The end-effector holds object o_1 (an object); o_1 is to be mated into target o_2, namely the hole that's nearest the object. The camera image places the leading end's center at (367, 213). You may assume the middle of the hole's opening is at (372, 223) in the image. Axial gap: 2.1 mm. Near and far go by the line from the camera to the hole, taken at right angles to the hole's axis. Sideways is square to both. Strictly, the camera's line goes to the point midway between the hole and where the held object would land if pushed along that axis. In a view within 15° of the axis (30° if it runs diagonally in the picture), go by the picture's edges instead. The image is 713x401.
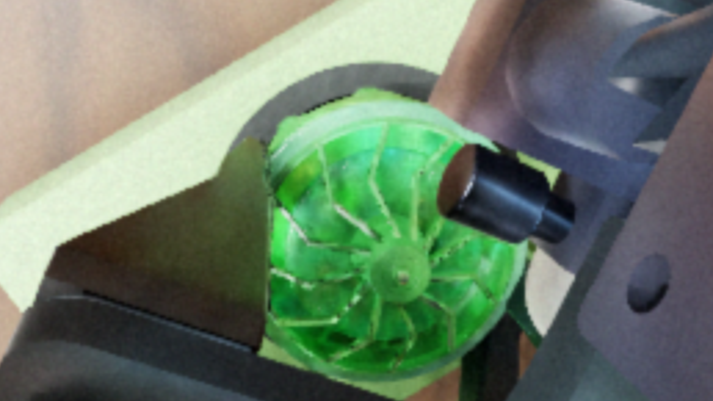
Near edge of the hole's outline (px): (317, 105)
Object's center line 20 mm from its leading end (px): (385, 246)
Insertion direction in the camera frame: [-0.16, -0.27, 0.95]
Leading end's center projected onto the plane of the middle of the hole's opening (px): (366, 210)

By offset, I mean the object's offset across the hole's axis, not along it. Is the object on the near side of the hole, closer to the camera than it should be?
Yes

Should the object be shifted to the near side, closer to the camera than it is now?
No
